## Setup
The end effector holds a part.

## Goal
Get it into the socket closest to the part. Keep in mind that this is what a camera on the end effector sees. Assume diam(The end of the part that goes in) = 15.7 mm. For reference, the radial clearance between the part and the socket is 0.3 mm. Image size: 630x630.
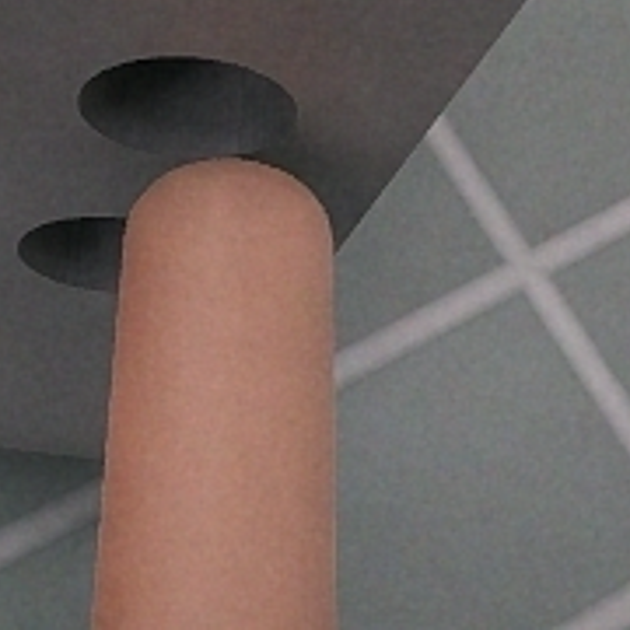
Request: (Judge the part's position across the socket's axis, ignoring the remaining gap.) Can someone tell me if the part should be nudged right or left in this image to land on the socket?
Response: It should be nudged left.

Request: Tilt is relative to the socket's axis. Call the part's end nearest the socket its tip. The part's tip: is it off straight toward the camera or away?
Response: Away, by 17°.

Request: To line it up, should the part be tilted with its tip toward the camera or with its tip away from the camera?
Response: Tilt it 17° with its tip toward the camera.

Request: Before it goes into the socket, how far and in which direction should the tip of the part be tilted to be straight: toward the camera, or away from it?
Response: 17° toward the camera

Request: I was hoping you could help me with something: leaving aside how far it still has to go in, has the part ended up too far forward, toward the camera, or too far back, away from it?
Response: back

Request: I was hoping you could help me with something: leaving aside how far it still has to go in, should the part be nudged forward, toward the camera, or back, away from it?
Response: forward
